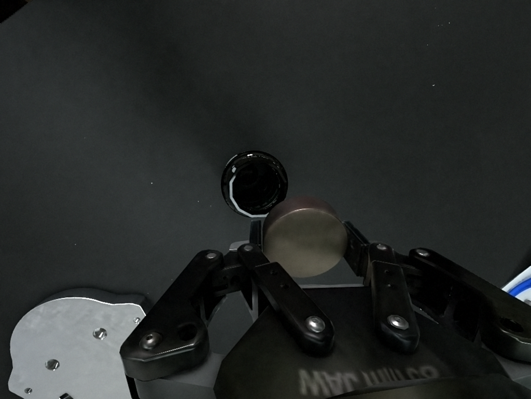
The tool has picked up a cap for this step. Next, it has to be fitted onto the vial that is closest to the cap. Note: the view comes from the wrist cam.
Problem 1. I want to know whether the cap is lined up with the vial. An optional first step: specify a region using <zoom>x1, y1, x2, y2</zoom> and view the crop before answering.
<zoom>200, 130, 380, 310</zoom>
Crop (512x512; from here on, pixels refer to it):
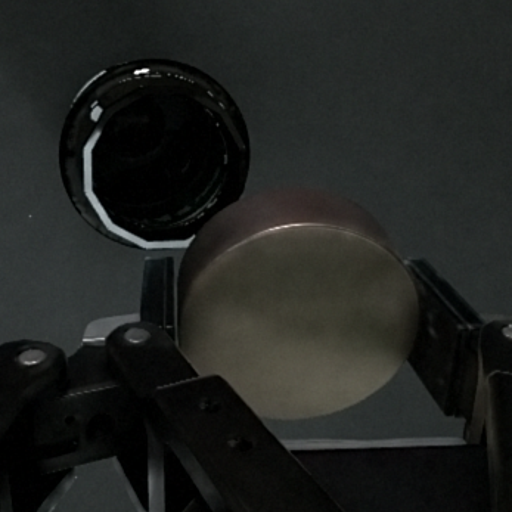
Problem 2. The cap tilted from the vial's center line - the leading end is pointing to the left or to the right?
right
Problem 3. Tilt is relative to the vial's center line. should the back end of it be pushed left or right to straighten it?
right
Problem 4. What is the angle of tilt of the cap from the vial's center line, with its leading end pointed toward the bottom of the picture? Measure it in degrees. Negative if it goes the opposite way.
-16.1
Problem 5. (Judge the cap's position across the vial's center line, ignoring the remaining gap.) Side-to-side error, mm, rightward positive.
25.6 mm
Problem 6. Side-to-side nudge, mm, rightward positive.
-25.6 mm
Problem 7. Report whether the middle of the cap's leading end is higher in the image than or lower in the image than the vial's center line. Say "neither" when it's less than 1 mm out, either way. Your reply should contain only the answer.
lower
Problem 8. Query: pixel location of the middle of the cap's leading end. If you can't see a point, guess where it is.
(286, 284)
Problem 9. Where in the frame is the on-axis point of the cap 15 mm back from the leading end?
(297, 322)
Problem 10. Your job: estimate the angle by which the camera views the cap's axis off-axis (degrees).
36.0 degrees
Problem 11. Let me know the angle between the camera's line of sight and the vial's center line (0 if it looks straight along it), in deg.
10.8 degrees
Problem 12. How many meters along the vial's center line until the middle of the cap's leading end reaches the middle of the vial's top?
Unclear from nearly end-on: about 0.0230 to 0.0430 m. A side view would help.
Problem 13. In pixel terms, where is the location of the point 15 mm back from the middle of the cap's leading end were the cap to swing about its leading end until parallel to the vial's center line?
(306, 306)
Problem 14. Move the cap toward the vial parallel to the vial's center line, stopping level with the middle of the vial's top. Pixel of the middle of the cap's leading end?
(251, 246)
